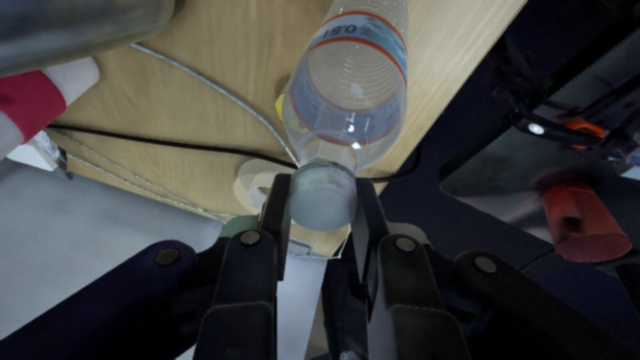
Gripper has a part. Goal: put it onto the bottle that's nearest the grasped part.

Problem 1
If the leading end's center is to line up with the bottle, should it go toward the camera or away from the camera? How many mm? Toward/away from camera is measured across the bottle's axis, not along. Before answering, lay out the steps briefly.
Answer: Leading end at (322, 188), bottle at (324, 175)
Gap along the axis ≈ 4.2 mm
Pushed straight on, it lands at (324, 180)
Its miss has a component of 5.0 px away from the camera
Scale that way ≈ 1.54 px/mm
Offset = 5.0 / 1.54 = 3.2 mm
Answer: toward, 3.2 mm
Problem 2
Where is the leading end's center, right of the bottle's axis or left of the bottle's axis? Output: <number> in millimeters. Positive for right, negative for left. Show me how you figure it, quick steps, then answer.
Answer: Leading end at (322, 188), bottle at (324, 175)
Gap along the axis ≈ 4.2 mm
Pushed straight on, it lands at (324, 180)
Its miss has a component of 1.7 px right
Scale that way ≈ 2.38 px/mm
Offset = 1.7 / 2.38 = 0.7 mm
Answer: 0.7
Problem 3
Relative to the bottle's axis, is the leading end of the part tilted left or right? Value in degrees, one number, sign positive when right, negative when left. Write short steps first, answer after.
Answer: Leading end at (322, 188)
10 mm back along its center line: (323, 205)
If it were straight, that would be at (317, 207)
The difference has a component of 5.0 px right
At about 2.56 px/mm, that's 5.0 / 2.56 = 2.0 mm
Its rear end leans asin(2.0 / 10) = 12° that way, so its leading end points left
Answer: -12
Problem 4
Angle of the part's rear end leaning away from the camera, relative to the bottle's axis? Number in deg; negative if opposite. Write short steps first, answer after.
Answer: Leading end at (322, 188)
10 mm back along its center line: (323, 205)
If it were straight, that would be at (317, 207)
The difference has a component of 2.3 px toward the camera
At about 1.45 px/mm, that's 2.3 / 1.45 = 1.6 mm
Its rear end leans asin(1.6 / 10) = 9° that way, so its leading end points away from the camera
Answer: -9
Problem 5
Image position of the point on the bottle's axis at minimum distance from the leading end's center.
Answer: (322, 182)
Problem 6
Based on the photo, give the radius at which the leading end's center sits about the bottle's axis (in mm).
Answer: 3.3 mm
